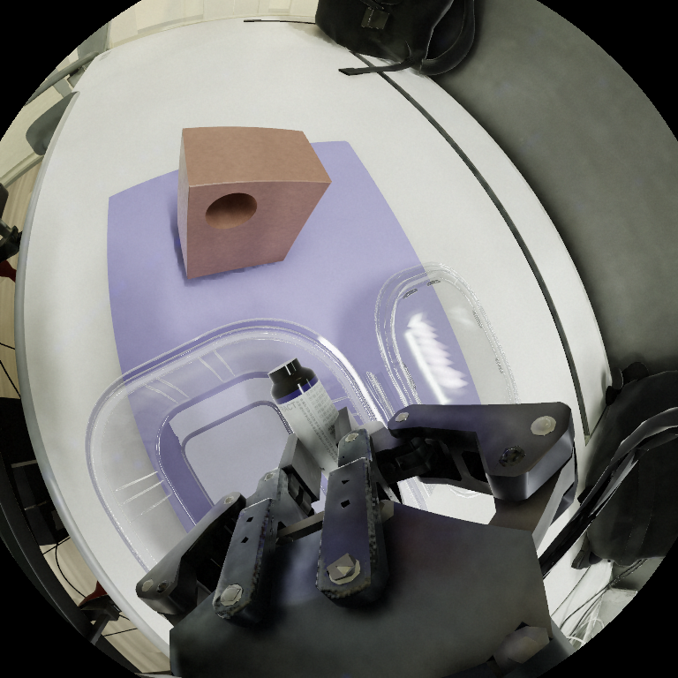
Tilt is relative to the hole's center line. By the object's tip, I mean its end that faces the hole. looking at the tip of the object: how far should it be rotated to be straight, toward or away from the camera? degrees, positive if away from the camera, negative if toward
+10°

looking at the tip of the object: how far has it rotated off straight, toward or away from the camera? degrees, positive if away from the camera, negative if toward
-10°

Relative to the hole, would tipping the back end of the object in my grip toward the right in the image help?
No

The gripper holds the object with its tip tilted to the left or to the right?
The tip is tilted to the left.

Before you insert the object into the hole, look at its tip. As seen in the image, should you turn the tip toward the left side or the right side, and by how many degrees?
The right side, 9 degrees

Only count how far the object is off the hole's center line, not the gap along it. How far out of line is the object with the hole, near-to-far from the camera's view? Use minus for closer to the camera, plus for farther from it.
+16 mm

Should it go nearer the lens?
Yes
